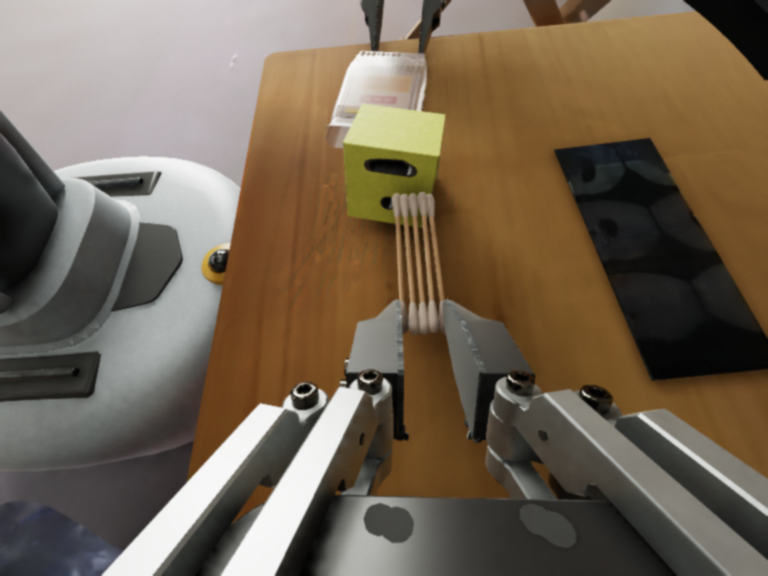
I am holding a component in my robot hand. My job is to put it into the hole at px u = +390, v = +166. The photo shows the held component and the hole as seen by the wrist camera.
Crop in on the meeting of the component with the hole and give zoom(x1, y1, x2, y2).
zoom(270, 150, 520, 400)
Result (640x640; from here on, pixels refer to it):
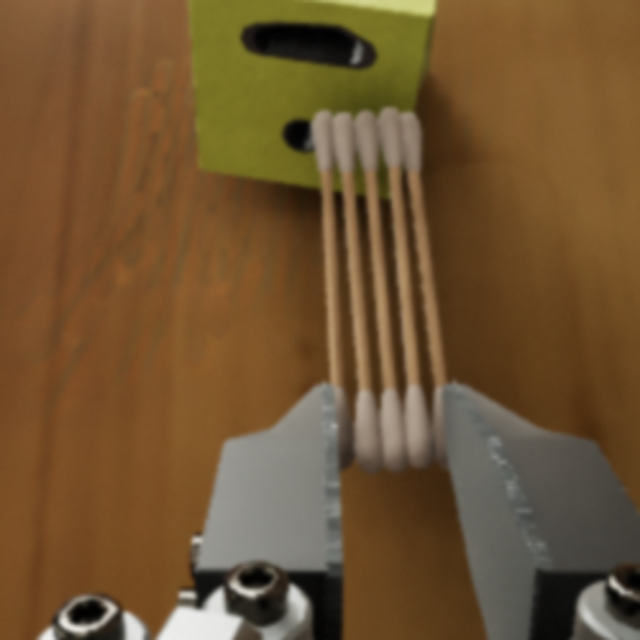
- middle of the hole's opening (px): [308, 41]
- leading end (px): [364, 110]
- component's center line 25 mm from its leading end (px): [374, 224]
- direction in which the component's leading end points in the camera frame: [-0.03, -0.92, 0.39]
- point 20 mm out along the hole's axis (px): [288, 107]
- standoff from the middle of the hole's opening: 7 mm
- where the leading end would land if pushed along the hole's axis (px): [369, 89]
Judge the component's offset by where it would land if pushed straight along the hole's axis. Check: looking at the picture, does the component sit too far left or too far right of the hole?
Too far right
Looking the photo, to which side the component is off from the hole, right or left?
Right
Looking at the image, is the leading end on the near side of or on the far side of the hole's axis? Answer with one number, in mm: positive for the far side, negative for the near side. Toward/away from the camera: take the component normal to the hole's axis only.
7
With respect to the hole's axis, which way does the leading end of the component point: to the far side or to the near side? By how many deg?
12 deg to the near side
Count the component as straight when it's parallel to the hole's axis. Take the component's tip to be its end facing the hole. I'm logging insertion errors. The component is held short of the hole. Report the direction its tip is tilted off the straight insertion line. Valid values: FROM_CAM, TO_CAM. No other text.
TO_CAM
